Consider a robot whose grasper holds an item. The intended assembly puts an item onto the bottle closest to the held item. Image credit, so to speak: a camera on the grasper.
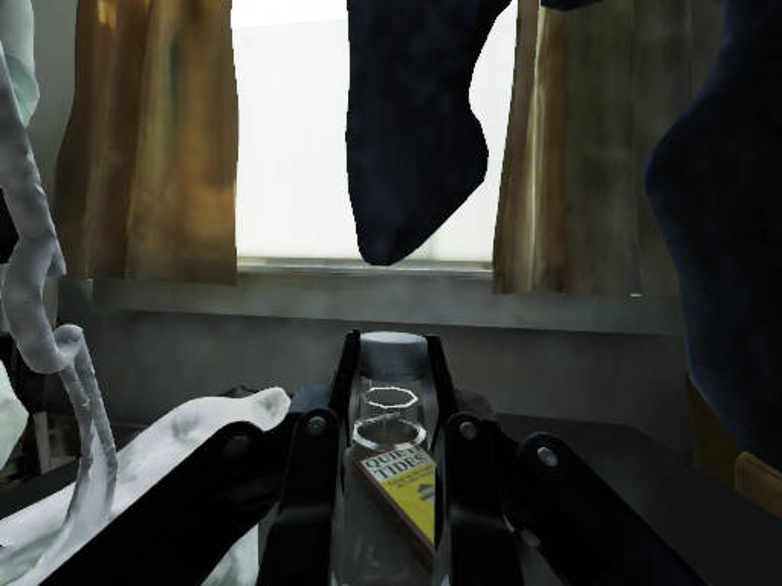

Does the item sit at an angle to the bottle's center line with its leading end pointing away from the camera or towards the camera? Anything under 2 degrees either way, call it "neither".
neither

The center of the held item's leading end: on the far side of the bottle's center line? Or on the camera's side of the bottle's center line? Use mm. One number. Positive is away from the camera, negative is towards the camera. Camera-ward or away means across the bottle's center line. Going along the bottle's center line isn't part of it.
0
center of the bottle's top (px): (389, 396)
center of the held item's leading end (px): (391, 371)
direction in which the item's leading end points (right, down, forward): [-0.05, 1.00, -0.01]
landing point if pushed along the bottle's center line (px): (390, 396)
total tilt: 1 degree
